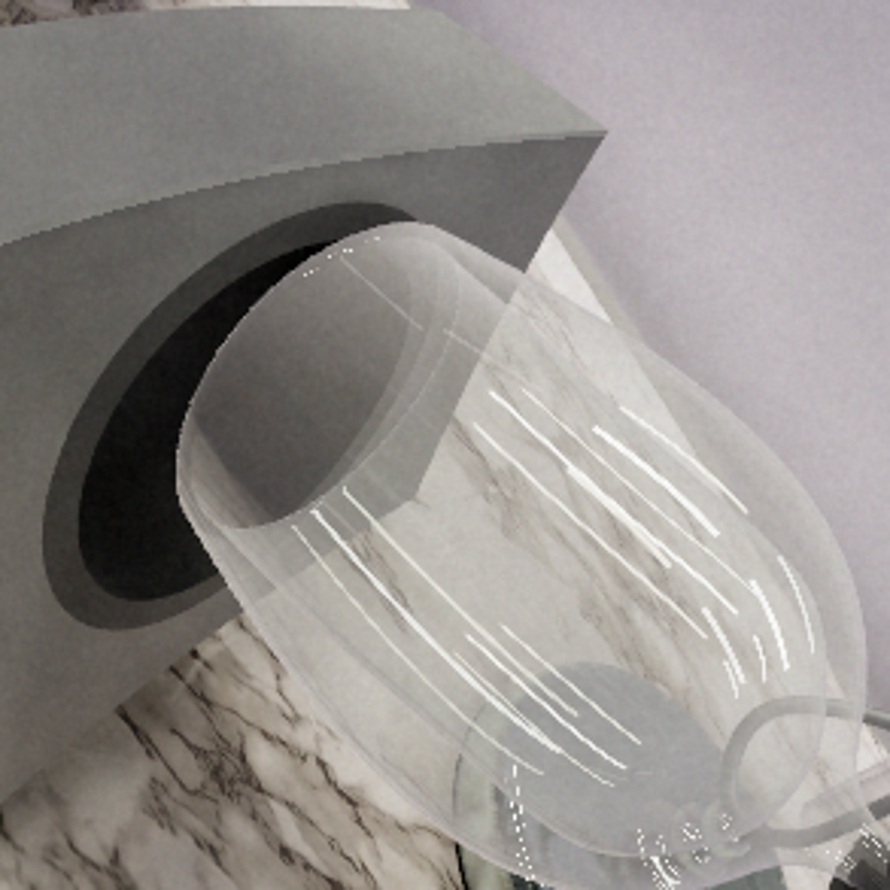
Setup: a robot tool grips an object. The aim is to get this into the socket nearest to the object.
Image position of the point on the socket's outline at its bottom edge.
(122, 599)

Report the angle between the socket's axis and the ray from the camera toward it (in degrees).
61°

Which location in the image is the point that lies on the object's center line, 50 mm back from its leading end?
(558, 597)

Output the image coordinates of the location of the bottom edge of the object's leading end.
(203, 532)

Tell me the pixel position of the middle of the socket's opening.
(255, 430)

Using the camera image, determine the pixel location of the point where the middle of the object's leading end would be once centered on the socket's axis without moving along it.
(281, 456)

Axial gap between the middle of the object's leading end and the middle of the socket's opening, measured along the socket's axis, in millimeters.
7.0 mm

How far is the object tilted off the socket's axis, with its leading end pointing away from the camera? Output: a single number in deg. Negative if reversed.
3

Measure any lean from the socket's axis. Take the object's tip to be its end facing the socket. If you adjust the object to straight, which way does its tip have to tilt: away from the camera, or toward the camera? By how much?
Toward the camera, 3 degrees

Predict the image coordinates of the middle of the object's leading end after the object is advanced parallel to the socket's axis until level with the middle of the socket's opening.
(302, 361)

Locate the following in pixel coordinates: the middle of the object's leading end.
(329, 387)

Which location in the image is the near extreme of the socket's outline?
(158, 348)

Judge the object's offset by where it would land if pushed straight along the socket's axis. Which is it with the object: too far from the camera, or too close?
Too close to the camera, 3.8 mm.

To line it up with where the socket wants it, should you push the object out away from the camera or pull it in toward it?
Push out
